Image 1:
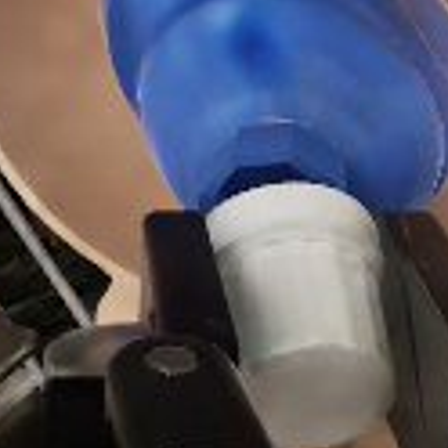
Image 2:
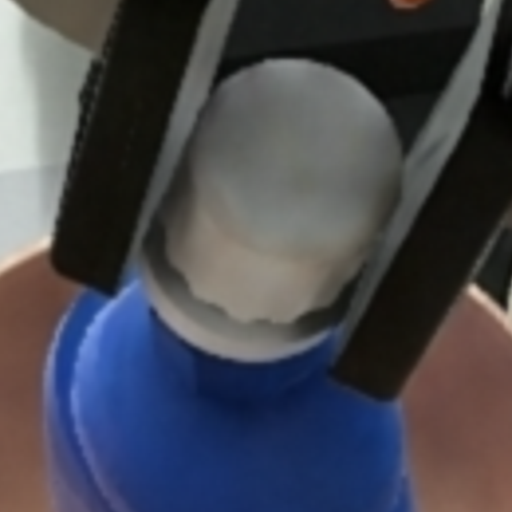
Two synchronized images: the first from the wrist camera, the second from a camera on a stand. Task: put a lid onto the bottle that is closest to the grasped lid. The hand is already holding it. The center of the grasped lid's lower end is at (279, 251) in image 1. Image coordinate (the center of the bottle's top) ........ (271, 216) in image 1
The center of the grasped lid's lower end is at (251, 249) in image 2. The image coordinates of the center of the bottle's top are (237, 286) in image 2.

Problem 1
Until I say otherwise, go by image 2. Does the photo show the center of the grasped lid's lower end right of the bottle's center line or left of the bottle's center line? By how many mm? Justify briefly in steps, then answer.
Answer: Leading end at (251, 249), bottle at (237, 286)
Gap along the axis ≈ 7.7 mm
Pushed straight on, it lands at (251, 291)
Its miss has a component of 13.5 px right
Scale that way ≈ 9.08 px/mm
Offset = 13.5 / 9.08 = 1.5 mm
Answer: 1.5 mm right
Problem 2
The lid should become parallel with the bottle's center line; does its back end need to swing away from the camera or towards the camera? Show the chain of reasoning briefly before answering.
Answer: Leading end at (251, 249)
20 mm back along its center line: (291, 175)
If it were straight, that would be at (251, 117)
The difference has a component of 49.0 px towards the camera
At about 8.14 px/mm, that's 49.0 / 8.14 = 6.0 mm
Its back end leans asin(6.0 / 20) = 17° that way, so its leading end points away from the camera
Answer: away
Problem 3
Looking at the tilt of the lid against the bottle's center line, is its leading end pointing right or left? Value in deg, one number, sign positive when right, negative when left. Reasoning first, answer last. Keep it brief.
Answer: Leading end at (251, 249)
20 mm back along its center line: (291, 175)
If it were straight, that would be at (251, 117)
The difference has a component of 38.4 px right
At about 11.01 px/mm, that's 38.4 / 11.01 = 3.5 mm
Its back end leans asin(3.5 / 20) = 10° that way, so its leading end points left
Answer: -10
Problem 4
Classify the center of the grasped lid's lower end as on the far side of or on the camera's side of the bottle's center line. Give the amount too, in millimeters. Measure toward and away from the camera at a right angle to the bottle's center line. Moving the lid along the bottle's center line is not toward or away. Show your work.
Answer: Image 2: leading end at (251, 249), bottle at (237, 286)
Image 1: leading end at (279, 251), bottle at (271, 216)
Let g be the gap along the axis, d the offset away from image 2's camera, and s the offset to the right in image 2
s ≈ 1.5 mm
In image 2 it looks 3.9 mm out along the axis: 0.58 g + 0.81 d - 0.01 s = 3.9
In image 1 it looks 4.1 mm out along the axis: 0.52 g - 0.79 d - 0.32 s = 4.1
Solving: g = 7.7 mm, d = -0.7 mm
Answer: 0.7 mm to the camera's side
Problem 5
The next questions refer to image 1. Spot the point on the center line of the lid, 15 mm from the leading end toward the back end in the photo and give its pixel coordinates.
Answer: (299, 345)
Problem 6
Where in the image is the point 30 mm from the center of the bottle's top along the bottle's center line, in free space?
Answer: (246, 355)
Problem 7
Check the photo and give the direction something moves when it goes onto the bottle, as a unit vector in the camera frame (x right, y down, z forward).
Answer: [0.22, -0.48, 0.85]
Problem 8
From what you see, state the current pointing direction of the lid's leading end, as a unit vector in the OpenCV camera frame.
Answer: [-0.04, -0.68, 0.73]
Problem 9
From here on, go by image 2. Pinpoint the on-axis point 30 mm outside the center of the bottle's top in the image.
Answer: (235, 93)
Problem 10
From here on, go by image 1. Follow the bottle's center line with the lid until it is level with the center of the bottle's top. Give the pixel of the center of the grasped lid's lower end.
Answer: (284, 220)
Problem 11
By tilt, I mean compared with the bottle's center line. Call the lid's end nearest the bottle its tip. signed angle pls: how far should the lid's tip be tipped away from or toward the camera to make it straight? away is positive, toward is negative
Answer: +13°
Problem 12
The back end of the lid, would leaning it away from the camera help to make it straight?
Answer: No
